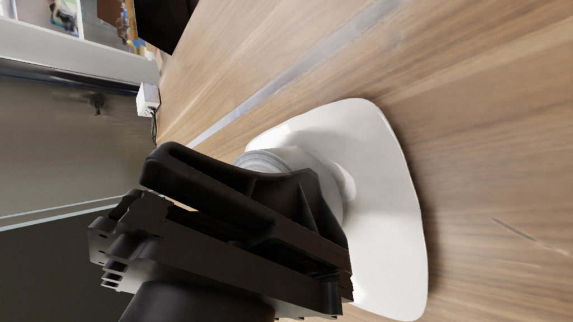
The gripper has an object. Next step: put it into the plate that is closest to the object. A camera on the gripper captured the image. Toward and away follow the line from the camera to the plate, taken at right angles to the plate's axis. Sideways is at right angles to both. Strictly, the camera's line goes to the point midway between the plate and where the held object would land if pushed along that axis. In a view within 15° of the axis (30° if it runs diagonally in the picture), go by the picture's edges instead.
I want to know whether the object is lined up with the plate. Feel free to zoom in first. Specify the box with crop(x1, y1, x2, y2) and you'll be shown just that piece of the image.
crop(180, 2, 500, 322)
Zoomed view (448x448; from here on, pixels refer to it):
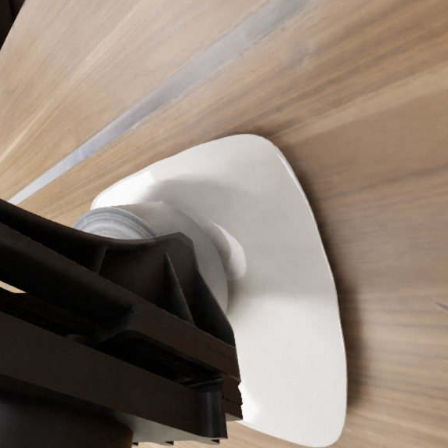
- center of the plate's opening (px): [178, 283]
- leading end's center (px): [153, 277]
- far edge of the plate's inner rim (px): [112, 311]
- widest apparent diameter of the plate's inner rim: 266 px
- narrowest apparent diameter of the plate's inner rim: 206 px
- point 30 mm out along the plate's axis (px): [156, 294]
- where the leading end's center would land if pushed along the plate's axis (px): [157, 275]

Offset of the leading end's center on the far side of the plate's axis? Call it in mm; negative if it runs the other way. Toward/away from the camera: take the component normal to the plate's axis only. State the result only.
+19.5

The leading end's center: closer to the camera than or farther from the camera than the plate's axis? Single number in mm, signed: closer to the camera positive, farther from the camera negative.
-19.5

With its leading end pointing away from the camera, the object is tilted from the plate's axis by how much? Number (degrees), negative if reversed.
+1.6

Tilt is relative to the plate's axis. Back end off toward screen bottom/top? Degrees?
Toward screen bottom, 3.2°

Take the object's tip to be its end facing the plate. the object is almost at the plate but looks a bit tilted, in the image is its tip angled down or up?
its tip is angled up.

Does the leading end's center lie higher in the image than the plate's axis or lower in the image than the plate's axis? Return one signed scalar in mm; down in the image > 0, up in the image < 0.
-13.8
